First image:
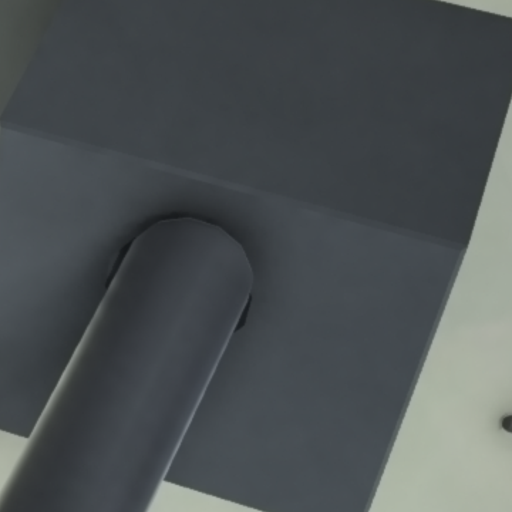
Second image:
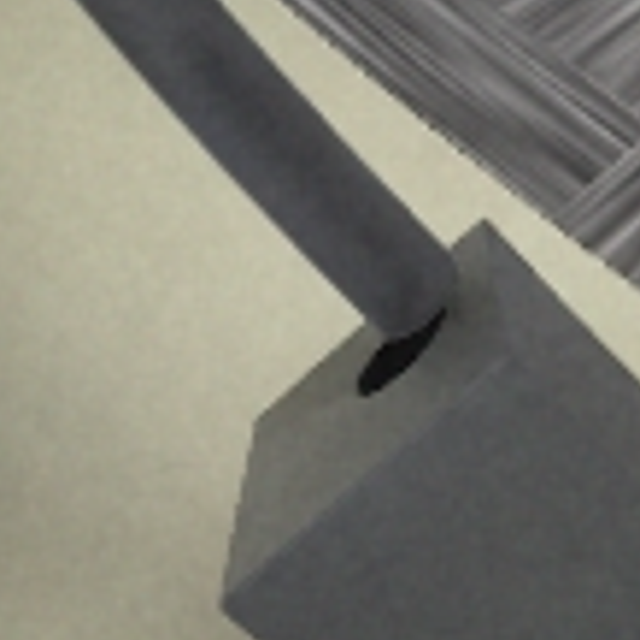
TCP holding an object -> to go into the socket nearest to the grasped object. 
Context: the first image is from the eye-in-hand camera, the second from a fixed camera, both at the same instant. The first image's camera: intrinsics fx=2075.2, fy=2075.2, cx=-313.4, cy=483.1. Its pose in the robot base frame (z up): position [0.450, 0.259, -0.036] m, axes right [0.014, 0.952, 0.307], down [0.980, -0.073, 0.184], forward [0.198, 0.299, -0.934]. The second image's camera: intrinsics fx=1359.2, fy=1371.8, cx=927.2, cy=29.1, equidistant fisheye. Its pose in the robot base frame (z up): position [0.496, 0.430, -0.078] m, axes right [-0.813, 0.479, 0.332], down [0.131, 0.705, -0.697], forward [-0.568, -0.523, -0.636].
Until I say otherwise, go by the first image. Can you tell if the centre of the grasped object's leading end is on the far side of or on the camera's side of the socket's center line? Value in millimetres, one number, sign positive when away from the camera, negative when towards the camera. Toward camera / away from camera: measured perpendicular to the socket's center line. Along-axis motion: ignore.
-5.9
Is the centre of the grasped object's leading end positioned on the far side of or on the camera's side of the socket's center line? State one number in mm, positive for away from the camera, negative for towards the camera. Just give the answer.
-5.9
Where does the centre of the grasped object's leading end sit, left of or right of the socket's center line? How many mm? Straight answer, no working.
0.5 mm right
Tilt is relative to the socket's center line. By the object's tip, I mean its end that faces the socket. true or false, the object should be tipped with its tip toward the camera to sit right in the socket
false
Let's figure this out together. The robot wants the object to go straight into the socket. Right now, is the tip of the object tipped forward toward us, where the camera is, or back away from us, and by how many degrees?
Forward toward us, 2 degrees.
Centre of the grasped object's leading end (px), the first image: (196, 258)
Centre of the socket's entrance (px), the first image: (177, 291)
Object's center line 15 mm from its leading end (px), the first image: (139, 372)
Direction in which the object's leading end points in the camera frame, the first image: [0.46, -0.70, 0.55]
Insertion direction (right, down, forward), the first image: [0.41, -0.69, 0.60]
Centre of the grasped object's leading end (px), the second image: (430, 307)
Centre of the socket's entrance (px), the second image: (400, 349)
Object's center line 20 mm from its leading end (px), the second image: (293, 165)
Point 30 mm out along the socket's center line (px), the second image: (201, 134)
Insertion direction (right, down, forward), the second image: [0.56, 0.75, 0.35]
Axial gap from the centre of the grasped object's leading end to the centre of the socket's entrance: 1.6 mm
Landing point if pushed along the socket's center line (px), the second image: (440, 318)
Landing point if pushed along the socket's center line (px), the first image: (201, 247)
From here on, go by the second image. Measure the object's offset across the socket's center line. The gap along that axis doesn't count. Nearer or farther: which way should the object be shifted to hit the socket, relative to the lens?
Farther
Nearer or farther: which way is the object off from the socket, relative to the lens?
Nearer
